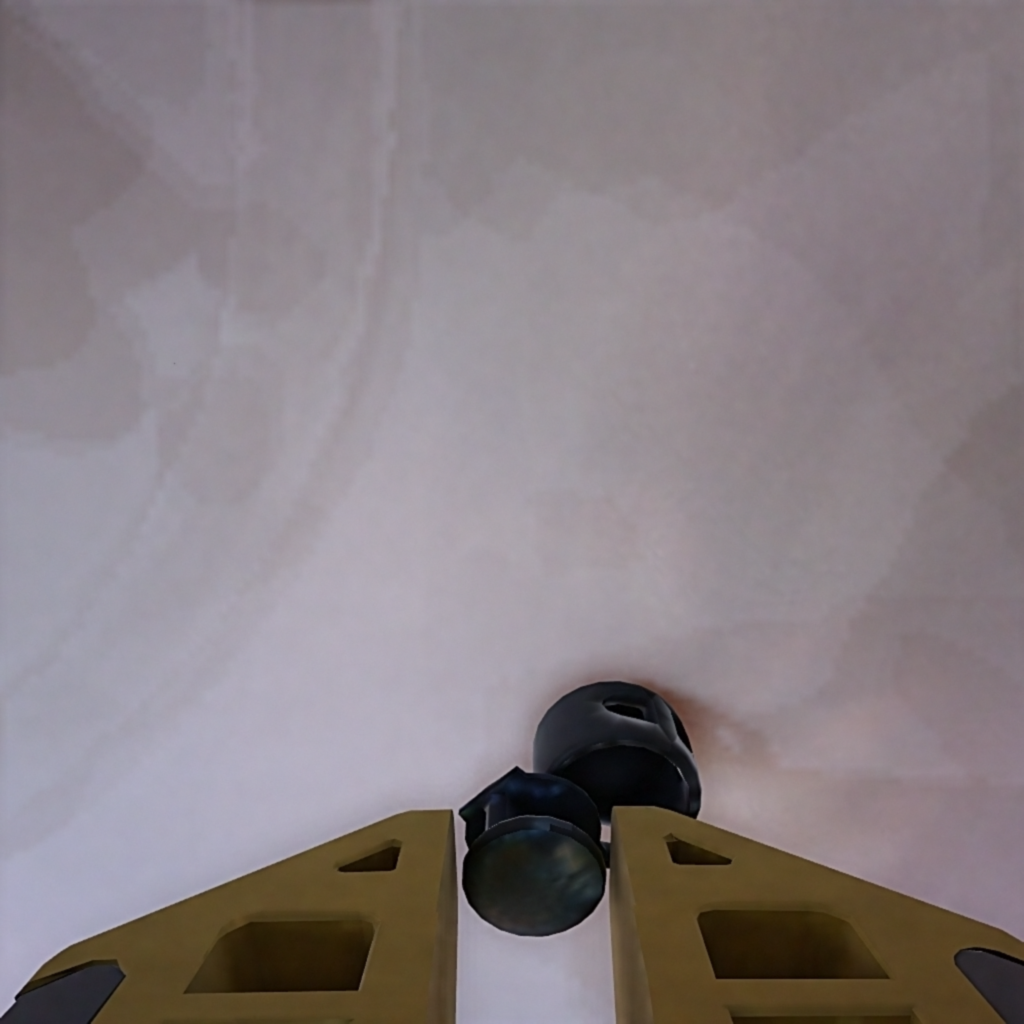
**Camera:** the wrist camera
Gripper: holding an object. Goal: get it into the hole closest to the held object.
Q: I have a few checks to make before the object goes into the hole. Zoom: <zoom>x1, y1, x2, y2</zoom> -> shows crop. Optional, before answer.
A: <zoom>220, 494, 750, 1024</zoom>
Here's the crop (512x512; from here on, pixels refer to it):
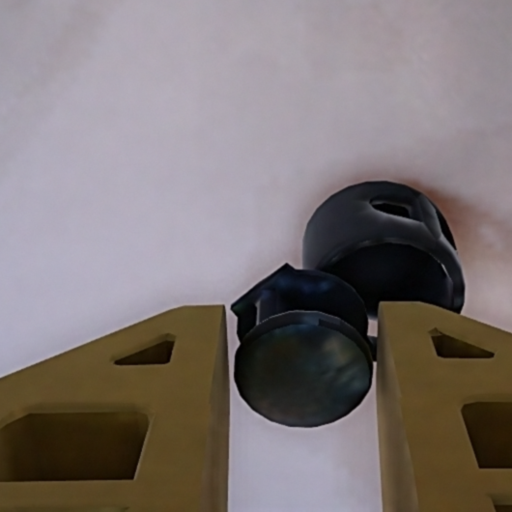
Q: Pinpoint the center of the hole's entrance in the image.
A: (386, 300)
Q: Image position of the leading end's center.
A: (302, 321)
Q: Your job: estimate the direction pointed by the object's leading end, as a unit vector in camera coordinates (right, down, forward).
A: [0.00, -0.38, 0.93]
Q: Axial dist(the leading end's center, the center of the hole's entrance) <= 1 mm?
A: yes
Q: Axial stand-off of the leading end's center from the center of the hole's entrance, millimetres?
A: 0.8 mm
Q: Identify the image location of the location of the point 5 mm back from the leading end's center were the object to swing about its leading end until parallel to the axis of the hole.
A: (304, 355)
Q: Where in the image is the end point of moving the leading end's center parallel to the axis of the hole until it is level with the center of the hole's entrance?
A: (302, 316)
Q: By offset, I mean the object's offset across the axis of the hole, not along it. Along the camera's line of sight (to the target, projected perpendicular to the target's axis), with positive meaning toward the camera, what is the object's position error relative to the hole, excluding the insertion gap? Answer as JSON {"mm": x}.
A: {"mm": -0.8}
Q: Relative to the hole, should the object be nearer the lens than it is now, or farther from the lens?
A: Nearer
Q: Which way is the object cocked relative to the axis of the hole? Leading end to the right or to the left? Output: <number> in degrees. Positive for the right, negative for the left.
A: 1
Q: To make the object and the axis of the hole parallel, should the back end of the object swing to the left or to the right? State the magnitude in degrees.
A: 1° right
